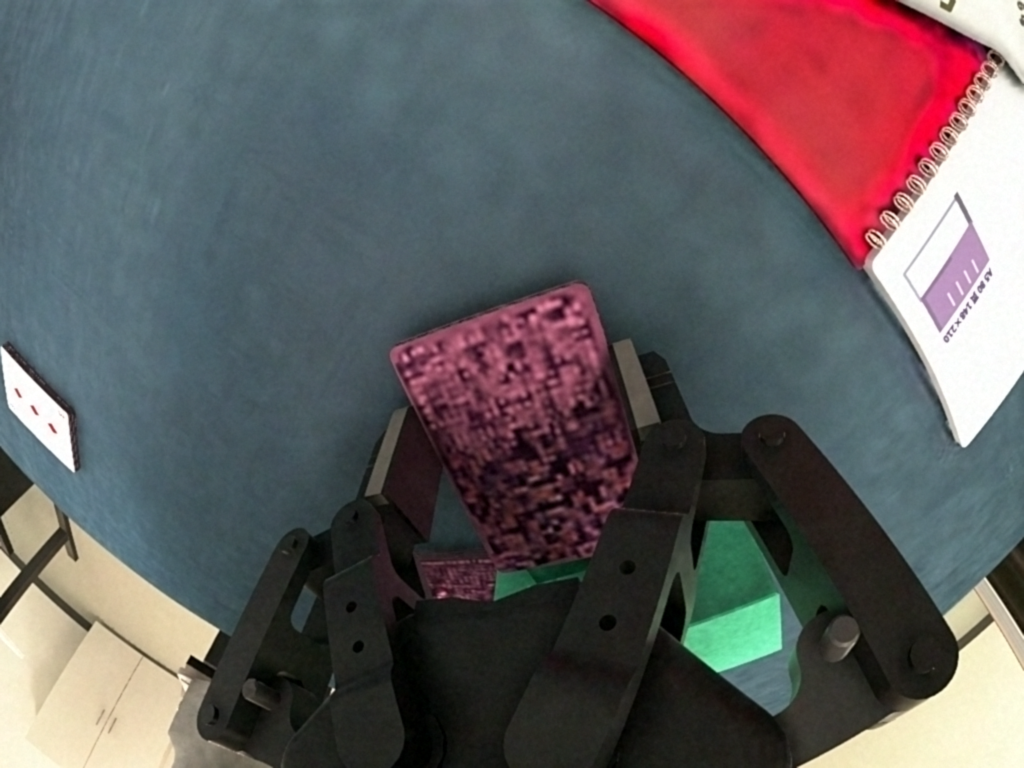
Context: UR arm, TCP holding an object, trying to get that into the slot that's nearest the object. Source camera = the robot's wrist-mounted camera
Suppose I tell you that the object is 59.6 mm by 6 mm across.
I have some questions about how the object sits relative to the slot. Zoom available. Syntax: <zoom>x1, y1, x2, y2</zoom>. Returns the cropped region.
<zoom>340, 280, 760, 700</zoom>
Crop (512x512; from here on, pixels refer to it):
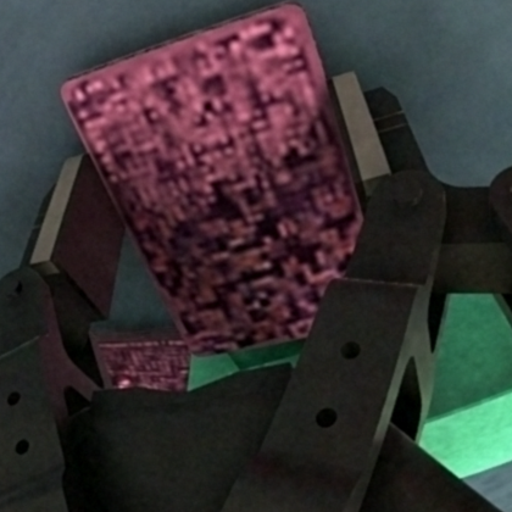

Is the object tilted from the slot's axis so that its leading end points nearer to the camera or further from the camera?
Nearer

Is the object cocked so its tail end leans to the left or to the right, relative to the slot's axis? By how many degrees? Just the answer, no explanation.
Right, 6.7°

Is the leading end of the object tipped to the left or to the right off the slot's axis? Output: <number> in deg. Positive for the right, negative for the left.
-6.7

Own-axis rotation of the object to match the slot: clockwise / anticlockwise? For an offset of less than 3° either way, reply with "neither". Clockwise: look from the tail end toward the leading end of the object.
neither

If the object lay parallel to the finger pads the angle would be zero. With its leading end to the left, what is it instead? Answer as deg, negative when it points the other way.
-0.2
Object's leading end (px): (290, 333)
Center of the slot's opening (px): (320, 335)
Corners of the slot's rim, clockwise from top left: (226, 352), (417, 291), (424, 312), (225, 374)
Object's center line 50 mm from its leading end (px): (233, 192)
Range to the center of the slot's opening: 17.0 cm
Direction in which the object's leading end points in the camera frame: [0.35, 0.88, 0.32]
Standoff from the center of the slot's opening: 7.2 mm
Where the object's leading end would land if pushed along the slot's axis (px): (298, 348)
